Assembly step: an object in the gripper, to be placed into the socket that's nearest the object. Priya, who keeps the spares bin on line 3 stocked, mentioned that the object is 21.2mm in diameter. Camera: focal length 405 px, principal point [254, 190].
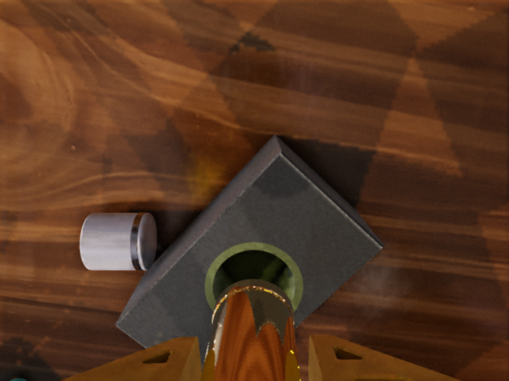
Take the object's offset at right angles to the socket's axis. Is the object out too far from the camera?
No
